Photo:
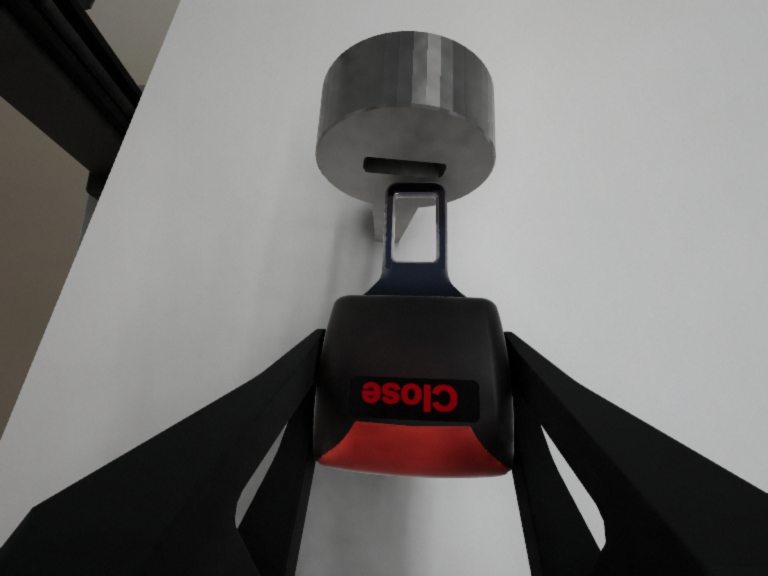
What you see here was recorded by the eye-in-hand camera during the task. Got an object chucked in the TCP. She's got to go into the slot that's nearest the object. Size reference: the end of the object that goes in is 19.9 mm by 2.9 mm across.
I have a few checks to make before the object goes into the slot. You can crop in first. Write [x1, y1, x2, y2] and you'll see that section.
[240, 110, 560, 430]
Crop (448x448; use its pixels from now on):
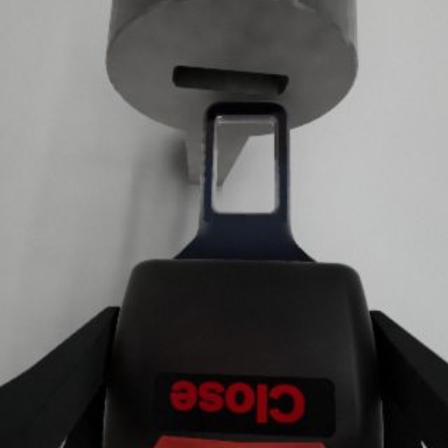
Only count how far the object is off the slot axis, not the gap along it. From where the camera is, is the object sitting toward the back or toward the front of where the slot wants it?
back
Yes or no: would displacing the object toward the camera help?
Yes
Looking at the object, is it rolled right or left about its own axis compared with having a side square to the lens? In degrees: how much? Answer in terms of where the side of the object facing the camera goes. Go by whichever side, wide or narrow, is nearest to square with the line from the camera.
0°
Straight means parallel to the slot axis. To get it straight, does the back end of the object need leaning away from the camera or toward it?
Away from the camera
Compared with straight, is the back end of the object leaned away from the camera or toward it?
Toward the camera
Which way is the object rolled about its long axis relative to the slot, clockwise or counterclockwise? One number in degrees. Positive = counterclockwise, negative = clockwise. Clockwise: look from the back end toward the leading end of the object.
8
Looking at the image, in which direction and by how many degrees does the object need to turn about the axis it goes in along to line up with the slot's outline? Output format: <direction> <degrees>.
clockwise 8
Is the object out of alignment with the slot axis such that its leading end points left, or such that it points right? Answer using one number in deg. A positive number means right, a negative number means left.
-1
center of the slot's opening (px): (229, 81)
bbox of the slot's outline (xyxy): [172, 66, 288, 95]
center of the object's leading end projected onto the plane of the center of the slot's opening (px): (246, 99)
